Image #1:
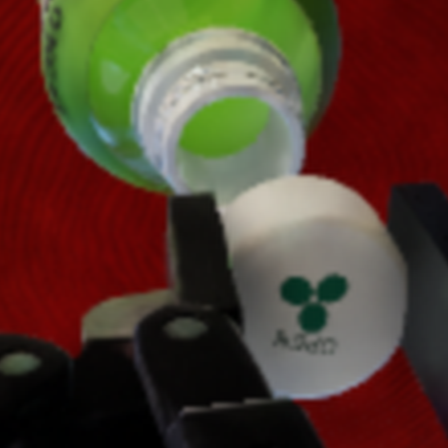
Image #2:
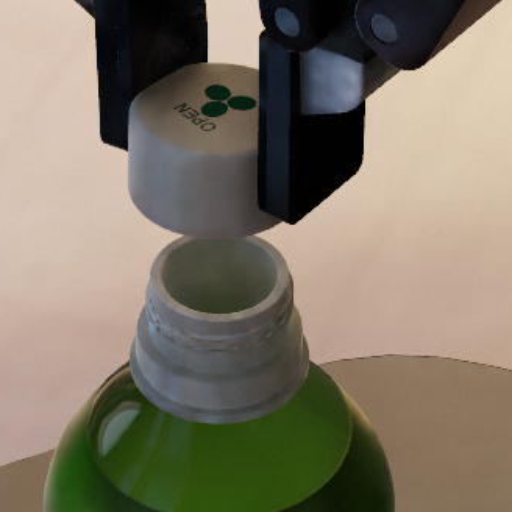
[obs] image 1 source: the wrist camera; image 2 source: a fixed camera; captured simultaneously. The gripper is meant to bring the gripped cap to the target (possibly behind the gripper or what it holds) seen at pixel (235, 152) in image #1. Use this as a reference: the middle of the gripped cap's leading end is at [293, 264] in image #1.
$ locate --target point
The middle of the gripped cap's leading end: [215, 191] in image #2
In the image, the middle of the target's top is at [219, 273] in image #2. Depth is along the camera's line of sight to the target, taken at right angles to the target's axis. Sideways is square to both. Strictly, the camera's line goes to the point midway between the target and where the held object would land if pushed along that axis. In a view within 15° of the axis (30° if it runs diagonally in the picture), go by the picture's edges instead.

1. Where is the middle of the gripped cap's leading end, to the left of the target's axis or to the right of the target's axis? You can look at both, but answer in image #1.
Right
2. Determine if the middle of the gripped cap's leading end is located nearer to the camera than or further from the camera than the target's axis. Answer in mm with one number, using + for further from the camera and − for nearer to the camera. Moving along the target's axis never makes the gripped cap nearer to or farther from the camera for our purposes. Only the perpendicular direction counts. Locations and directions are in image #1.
9
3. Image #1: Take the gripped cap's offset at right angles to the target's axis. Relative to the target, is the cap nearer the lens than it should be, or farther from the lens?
Farther
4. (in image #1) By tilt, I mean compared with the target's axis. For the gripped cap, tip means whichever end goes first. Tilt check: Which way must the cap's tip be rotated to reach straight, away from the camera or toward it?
The tip must be rotated 6° toward the camera.
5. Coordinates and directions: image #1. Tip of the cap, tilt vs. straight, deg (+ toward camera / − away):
-6°
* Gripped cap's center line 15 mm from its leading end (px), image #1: [310, 305]
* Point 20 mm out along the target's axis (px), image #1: [255, 201]
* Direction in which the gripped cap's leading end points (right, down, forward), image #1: [0.00, -0.25, 0.97]
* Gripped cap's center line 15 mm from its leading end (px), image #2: [217, 118]
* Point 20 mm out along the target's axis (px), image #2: [219, 188]
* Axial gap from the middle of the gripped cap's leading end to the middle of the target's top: 27 mm
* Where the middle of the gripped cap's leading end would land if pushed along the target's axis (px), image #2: [215, 308]
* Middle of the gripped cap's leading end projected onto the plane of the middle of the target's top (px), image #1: [262, 191]
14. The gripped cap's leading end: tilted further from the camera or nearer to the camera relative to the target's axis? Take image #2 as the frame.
Nearer
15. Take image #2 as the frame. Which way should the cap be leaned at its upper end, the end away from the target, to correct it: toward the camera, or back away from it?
Toward the camera
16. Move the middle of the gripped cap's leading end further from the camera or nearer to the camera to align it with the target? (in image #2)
Further
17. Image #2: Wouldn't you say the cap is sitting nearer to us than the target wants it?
Yes
